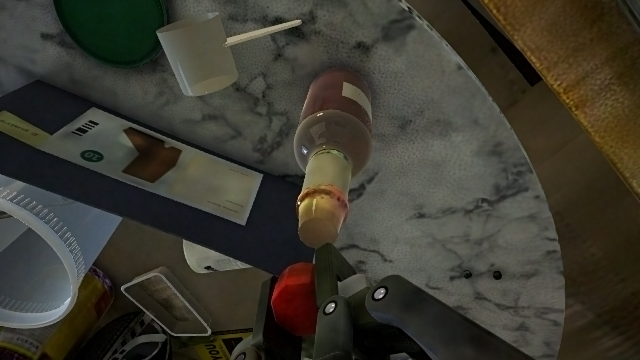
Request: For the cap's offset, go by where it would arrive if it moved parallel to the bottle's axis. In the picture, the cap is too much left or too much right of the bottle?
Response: Too much left
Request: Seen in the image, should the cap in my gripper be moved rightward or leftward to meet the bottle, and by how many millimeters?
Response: Rightward, 1 mm
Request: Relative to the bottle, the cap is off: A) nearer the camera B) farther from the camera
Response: B
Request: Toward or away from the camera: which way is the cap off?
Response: Away from the camera
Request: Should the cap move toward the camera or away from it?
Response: toward
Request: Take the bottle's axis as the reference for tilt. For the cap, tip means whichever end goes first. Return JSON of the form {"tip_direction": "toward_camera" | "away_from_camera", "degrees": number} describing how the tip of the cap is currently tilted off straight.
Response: {"tip_direction": "away_from_camera", "degrees": 12}
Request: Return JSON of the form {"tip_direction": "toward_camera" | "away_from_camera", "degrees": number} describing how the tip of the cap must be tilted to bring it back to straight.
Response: {"tip_direction": "toward_camera", "degrees": 12}
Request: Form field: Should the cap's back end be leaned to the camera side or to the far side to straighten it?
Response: The back end should be leaned 12° to the far side.
